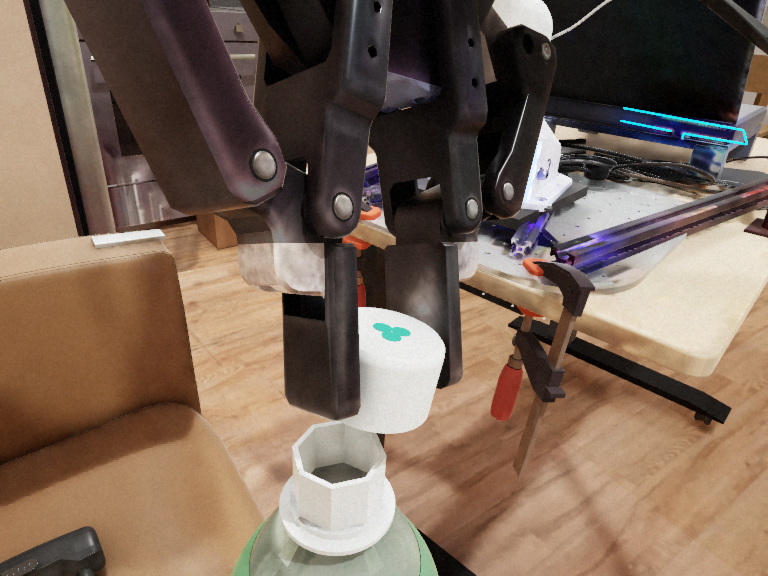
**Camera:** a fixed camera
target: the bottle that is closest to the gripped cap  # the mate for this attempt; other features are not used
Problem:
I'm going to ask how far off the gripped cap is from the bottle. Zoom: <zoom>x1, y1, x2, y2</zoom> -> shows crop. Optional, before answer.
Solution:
<zoom>230, 260, 490, 520</zoom>
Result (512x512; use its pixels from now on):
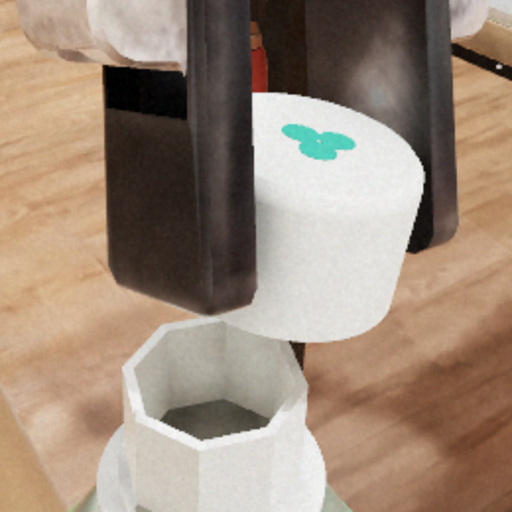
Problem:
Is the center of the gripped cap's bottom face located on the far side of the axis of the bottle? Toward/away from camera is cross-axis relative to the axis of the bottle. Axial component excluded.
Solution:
yes
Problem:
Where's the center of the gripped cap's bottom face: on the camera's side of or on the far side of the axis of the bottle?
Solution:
far side
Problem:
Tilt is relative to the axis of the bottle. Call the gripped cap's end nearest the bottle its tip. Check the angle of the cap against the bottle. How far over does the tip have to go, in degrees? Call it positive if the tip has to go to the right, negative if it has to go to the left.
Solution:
+10°
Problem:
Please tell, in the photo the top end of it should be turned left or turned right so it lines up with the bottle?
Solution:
left
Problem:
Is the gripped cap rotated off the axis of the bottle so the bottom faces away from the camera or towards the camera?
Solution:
towards
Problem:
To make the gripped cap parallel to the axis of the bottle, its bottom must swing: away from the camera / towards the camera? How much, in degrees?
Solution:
away, 8°
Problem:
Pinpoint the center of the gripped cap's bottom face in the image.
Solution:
(279, 270)
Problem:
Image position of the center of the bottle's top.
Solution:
(215, 375)
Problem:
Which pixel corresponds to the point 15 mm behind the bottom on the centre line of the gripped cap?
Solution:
(303, 168)
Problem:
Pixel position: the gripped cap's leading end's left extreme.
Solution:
(165, 250)
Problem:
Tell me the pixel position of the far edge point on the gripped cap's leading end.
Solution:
(275, 213)
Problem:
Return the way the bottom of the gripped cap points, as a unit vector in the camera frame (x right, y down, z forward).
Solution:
[-0.21, 0.92, 0.34]
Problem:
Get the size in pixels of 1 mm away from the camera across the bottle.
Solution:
5.6
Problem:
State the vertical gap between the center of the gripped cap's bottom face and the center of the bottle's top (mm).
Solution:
14.4 mm
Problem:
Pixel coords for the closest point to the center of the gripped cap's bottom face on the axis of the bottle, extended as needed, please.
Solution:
(216, 291)
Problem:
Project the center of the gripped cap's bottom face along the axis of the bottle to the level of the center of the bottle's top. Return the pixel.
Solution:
(275, 352)
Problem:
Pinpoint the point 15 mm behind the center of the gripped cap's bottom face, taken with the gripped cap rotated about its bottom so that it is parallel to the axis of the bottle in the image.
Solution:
(283, 174)
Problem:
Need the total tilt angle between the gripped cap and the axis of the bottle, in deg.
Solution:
12°
